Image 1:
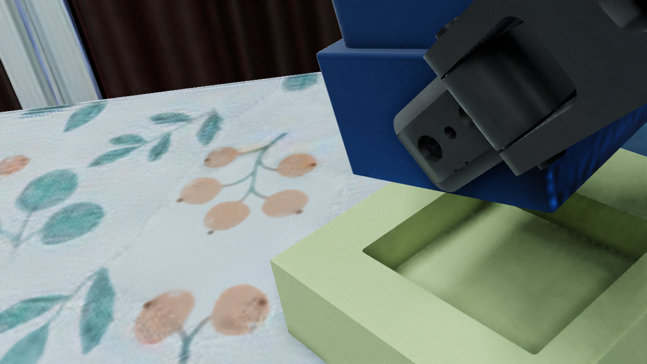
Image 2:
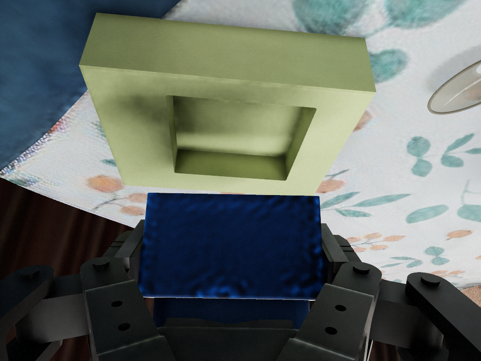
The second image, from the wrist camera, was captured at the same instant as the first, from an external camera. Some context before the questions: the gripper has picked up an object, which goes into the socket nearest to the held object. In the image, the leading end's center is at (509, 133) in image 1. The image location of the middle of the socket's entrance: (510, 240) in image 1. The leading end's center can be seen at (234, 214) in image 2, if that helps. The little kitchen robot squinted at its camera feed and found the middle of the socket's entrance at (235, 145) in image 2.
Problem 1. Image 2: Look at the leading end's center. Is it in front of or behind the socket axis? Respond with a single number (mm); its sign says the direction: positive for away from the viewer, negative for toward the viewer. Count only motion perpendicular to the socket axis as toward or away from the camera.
-0.5

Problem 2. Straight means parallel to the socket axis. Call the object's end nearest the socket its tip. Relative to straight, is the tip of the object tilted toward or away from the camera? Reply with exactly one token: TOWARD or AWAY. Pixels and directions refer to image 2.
TOWARD

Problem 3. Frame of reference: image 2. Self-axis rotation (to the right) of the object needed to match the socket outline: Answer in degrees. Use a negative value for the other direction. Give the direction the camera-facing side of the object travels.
5
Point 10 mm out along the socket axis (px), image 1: (509, 214)
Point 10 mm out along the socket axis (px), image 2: (235, 162)
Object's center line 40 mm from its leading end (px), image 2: (231, 309)
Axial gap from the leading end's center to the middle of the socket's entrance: 38.0 mm
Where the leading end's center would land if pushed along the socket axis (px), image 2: (236, 144)
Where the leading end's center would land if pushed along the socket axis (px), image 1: (511, 241)
